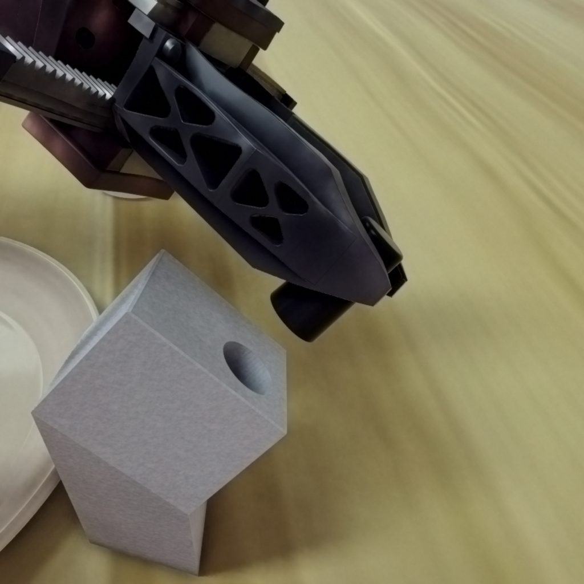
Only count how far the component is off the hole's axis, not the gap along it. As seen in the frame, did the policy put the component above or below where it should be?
Above
